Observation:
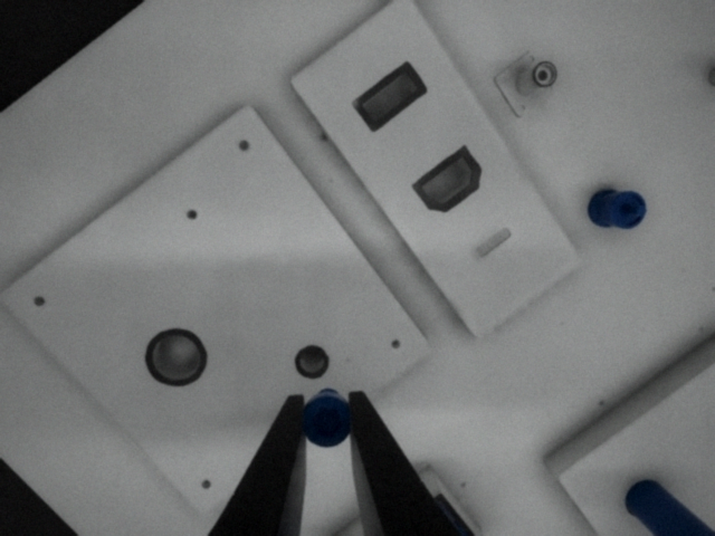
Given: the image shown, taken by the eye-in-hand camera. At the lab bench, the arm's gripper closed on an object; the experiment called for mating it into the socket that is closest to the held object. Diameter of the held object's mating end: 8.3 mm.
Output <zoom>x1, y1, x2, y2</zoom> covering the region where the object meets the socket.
<zoom>250, 340, 420, 510</zoom>
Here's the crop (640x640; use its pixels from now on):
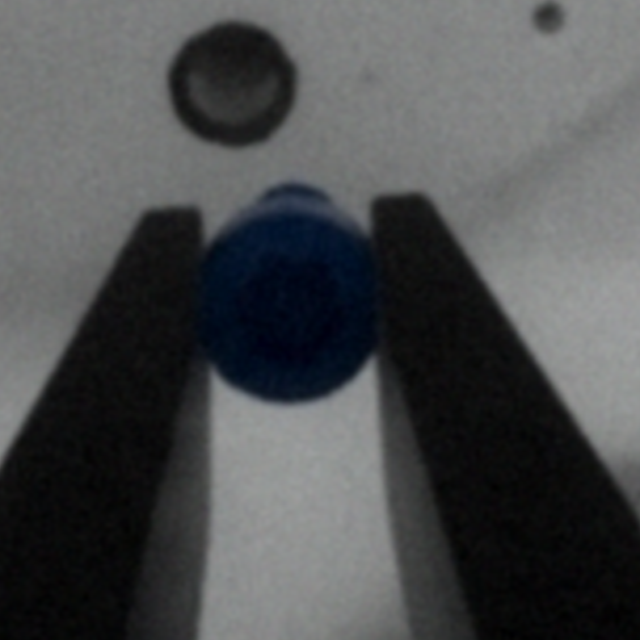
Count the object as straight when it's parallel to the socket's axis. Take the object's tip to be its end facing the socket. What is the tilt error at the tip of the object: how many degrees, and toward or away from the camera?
14° away from the camera
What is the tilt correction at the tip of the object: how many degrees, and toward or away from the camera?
14° toward the camera
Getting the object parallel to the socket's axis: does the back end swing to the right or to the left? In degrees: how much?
1° right
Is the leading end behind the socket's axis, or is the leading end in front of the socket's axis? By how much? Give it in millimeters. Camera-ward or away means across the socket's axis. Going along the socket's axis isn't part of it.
2 mm behind
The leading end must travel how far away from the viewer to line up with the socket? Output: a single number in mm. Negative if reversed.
-2
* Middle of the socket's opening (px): [232, 85]
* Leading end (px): [292, 232]
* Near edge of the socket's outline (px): [232, 42]
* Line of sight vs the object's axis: 10°
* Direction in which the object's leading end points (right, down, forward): [-0.06, 0.09, 0.99]
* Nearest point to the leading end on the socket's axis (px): [228, 215]
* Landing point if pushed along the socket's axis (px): [285, 100]
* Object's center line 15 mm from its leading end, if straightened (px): [297, 316]
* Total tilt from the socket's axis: 14°
